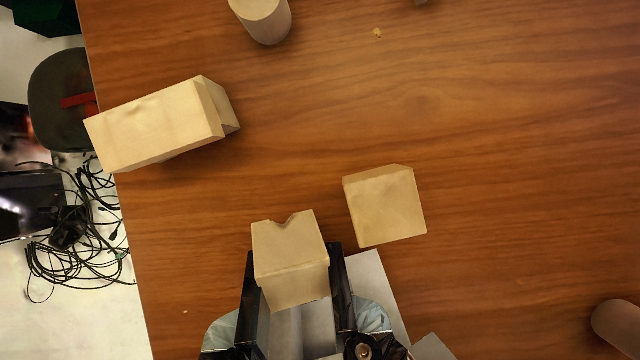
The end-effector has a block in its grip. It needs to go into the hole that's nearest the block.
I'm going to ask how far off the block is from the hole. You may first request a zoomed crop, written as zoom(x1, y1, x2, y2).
zoom(230, 180, 410, 360)
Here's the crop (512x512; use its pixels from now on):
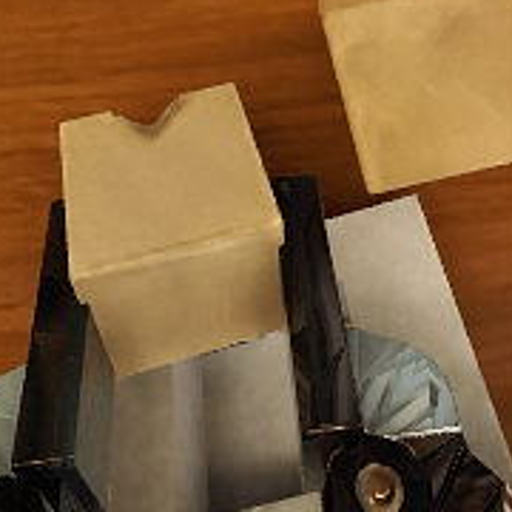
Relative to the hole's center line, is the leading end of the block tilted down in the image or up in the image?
down
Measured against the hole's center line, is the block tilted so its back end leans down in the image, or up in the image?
up
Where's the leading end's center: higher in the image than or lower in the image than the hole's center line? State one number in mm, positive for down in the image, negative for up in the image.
-11.5
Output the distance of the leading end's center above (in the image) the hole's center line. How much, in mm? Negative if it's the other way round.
11.5
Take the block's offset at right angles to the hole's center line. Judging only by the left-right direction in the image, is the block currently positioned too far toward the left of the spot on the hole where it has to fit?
Yes
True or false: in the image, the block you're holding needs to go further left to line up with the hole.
False
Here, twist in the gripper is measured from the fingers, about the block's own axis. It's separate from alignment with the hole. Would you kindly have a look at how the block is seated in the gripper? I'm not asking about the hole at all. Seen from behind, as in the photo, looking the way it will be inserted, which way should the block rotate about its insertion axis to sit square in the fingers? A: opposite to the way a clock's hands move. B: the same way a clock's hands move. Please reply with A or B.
B
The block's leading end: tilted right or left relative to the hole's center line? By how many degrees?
14 deg left
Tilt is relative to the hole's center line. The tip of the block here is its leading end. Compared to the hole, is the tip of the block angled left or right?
Left.
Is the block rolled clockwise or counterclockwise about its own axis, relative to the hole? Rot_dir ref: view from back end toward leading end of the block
counterclockwise
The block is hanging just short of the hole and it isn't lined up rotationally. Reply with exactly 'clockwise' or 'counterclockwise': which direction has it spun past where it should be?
counterclockwise
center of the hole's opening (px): [265, 386]
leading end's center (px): [185, 274]
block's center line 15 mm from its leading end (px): [174, 223]
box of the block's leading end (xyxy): [94, 187, 291, 383]
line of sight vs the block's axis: 32 deg
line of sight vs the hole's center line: 27 deg
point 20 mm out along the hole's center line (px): [229, 336]
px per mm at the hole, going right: 5.4
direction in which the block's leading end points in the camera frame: [0.06, 0.79, 0.61]
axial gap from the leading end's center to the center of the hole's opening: 20.9 mm
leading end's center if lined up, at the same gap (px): [228, 333]
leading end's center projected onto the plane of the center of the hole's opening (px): [224, 328]
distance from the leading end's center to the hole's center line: 14.1 mm
